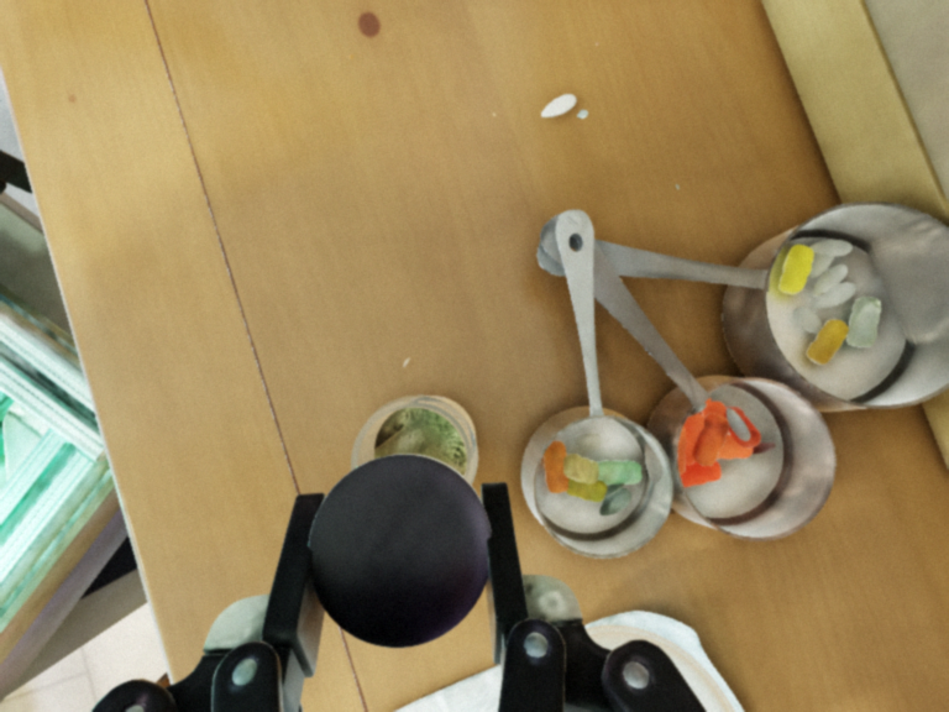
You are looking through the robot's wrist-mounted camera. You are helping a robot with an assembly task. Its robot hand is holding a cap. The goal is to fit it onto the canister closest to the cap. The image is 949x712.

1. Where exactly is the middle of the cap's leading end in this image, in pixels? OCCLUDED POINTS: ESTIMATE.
(405, 539)
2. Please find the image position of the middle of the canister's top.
(412, 462)
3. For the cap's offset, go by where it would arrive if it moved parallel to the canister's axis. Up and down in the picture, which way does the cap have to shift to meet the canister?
Up
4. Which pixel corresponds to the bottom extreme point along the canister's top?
(411, 525)
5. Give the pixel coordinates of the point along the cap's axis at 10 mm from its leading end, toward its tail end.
(401, 546)
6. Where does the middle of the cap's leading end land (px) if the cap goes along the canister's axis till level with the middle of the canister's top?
(415, 516)
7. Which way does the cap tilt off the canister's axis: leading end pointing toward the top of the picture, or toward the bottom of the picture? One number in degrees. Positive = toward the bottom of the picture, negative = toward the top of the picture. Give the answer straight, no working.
6
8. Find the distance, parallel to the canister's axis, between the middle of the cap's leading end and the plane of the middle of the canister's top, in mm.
Hard to tell when looking along the axis: roughly 14 to 31 mm. A look from the side would settle it.
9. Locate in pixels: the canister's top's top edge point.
(412, 400)
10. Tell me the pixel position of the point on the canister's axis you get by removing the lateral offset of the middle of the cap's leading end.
(401, 474)
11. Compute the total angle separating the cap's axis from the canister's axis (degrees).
6
